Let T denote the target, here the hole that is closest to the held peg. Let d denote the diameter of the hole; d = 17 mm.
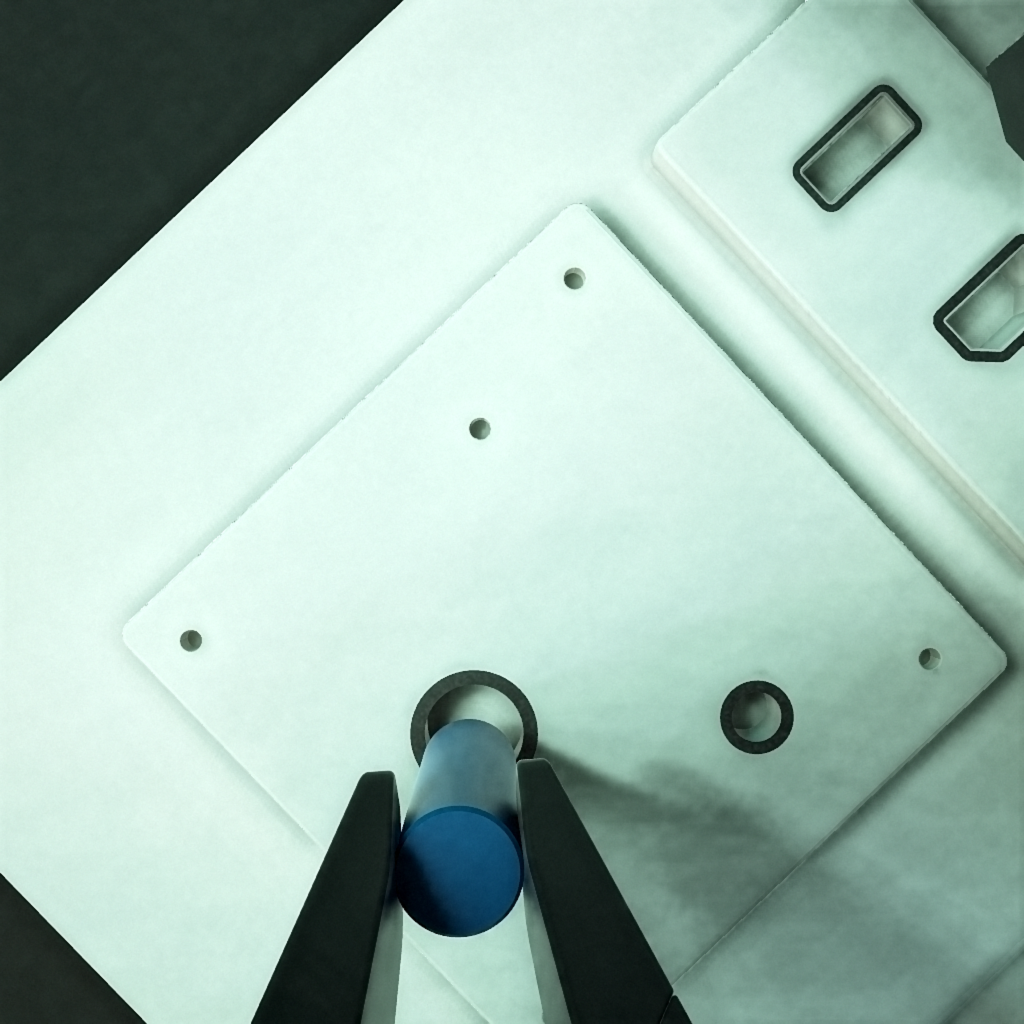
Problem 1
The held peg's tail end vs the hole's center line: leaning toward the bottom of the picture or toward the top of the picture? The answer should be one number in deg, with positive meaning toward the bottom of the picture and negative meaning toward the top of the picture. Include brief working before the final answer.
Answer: Leading end at [469, 765]
30 mm back along its center line: [463, 821]
If it were straight, that would be at [463, 824]
The difference has a component of 2.1 px toward the top of the picture
At about 7.23 px/mm, that's 2.1 / 7.23 = 0.3 mm
Its tail end leans asin(0.3 / 30) = 1° that way, so its leading end points toward the bottom of the picture
Answer: -1

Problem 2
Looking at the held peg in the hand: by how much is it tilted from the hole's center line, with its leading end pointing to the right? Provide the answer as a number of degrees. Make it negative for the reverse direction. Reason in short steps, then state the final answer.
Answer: Leading end at [469, 765]
30 mm back along its center line: [463, 821]
If it were straight, that would be at [463, 824]
The difference has a component of 0.2 px to the right
At about 7.27 px/mm, that's 0.2 / 7.27 = 0.0 mm
Its tail end leans asin(0.0 / 30) = 0° that way
Answer: 0

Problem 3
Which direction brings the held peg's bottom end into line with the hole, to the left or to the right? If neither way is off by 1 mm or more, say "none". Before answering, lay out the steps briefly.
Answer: Leading end at [469, 765], hole at [474, 733]
Gap along the axis ≈ 4.9 mm
Pushed straight in, it lands at [470, 757]
Its miss has a component of 3.9 px to the left
Scale that way ≈ 5.79 px/mm
Offset = 3.9 / 5.79 = 0.7 mm
Answer: none

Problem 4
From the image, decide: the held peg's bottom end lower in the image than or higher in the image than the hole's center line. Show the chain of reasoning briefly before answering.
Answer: Leading end at [469, 765], hole at [474, 733]
Gap along the axis ≈ 4.9 mm
Pushed straight in, it lands at [470, 757]
Its miss has a component of 23.5 px toward the bottom of the picture
Scale that way ≈ 5.76 px/mm
Offset = 23.5 / 5.76 = 4.1 mm
Answer: lower
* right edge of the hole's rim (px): [523, 733]
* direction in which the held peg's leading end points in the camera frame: [-0.02, -0.01, 1.00]
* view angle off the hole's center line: 14°
